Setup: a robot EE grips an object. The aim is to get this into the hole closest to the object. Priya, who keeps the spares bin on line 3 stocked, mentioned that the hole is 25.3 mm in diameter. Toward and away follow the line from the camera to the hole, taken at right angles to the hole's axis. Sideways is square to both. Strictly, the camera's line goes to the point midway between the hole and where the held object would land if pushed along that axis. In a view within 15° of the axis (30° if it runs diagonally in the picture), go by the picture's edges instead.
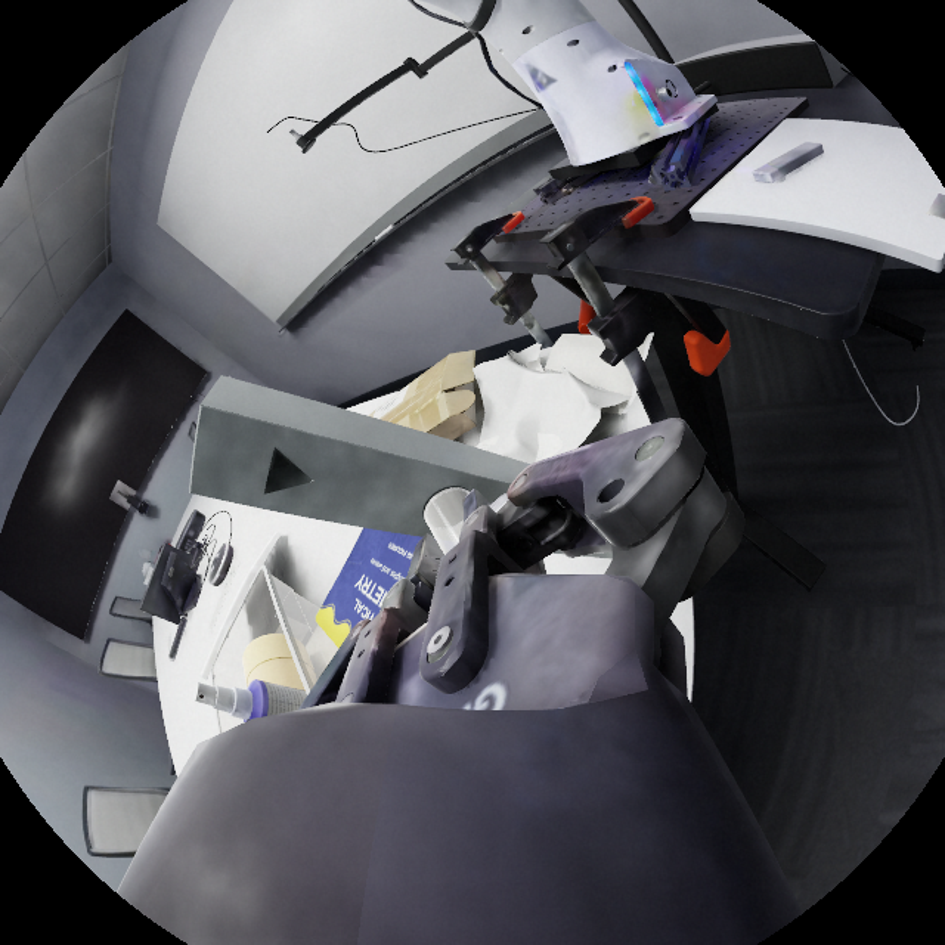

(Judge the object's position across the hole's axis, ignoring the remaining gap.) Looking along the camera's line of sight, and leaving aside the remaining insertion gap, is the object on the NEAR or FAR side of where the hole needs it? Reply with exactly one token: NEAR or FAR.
NEAR
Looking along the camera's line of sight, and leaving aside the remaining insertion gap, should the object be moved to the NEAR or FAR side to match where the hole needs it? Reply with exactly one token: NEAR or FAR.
FAR
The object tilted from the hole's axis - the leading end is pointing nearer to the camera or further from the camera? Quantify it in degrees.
4° nearer
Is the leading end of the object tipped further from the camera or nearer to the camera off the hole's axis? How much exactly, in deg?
4° nearer
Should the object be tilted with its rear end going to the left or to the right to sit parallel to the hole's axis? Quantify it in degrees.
0°
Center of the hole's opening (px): (449, 508)
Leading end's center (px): (449, 509)
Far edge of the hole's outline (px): (458, 525)
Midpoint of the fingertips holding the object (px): (462, 531)
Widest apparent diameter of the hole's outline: 55 px
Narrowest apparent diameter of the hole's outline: 41 px
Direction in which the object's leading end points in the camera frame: [-0.40, -0.55, 0.74]
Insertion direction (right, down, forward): [-0.37, -0.51, 0.78]
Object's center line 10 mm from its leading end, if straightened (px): (456, 522)
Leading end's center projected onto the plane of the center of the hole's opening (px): (447, 505)
